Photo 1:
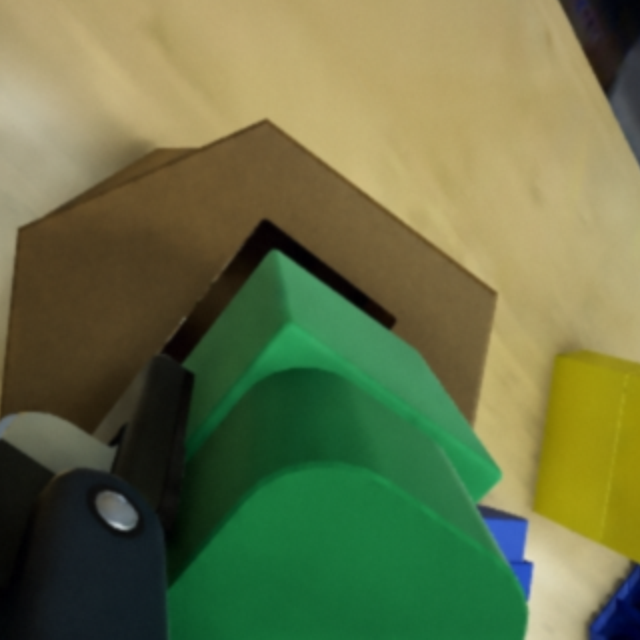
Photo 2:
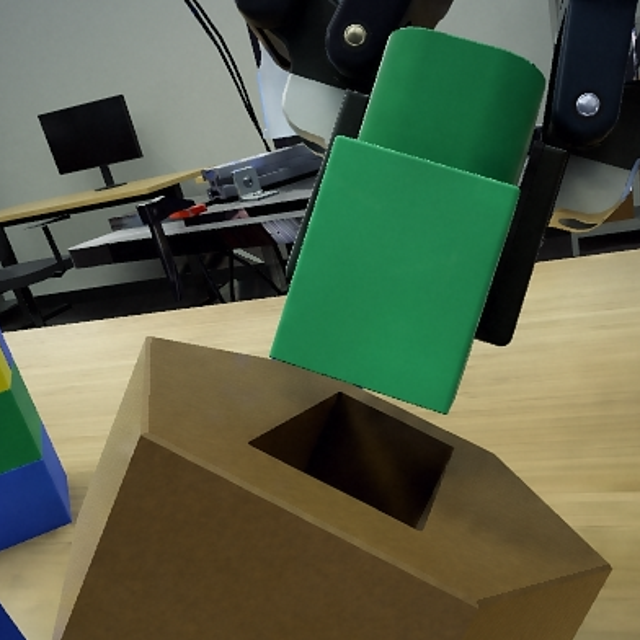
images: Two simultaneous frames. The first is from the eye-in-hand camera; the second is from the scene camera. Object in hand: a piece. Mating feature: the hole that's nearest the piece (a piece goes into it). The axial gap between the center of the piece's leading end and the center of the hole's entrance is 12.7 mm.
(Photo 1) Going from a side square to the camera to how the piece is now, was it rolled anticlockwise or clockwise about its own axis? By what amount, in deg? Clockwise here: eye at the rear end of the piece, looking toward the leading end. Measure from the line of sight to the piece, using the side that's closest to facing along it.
Clockwise, 35°
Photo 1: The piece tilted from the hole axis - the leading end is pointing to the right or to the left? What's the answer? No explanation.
Left
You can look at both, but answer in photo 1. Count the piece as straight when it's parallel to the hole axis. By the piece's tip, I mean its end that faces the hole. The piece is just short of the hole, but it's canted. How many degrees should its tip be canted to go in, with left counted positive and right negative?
-4°
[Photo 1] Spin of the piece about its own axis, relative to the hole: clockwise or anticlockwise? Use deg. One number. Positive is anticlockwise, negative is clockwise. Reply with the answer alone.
+1
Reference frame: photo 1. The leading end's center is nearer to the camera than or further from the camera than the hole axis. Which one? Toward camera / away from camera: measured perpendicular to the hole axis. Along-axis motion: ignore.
Further
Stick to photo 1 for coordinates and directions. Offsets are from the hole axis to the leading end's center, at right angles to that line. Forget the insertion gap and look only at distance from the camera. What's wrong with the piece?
Too far from the camera.
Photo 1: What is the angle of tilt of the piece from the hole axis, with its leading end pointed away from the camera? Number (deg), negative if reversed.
-9
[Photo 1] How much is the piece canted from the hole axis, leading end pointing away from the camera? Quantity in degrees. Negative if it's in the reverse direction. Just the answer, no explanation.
-9
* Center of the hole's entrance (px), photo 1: (228, 394)
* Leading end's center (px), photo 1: (235, 434)
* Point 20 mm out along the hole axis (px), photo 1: (220, 425)
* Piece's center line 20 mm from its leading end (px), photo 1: (234, 499)
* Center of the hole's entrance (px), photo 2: (371, 445)
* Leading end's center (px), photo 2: (380, 381)
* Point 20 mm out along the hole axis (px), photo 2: (412, 359)
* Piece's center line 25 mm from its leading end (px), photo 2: (417, 265)
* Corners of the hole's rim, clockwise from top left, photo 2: (246, 443), (340, 391), (454, 447), (422, 532)
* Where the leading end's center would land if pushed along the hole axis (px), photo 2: (355, 435)
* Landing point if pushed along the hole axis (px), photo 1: (239, 414)
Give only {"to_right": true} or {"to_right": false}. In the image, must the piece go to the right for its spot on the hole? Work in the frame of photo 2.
{"to_right": true}
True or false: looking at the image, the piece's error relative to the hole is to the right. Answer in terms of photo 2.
False
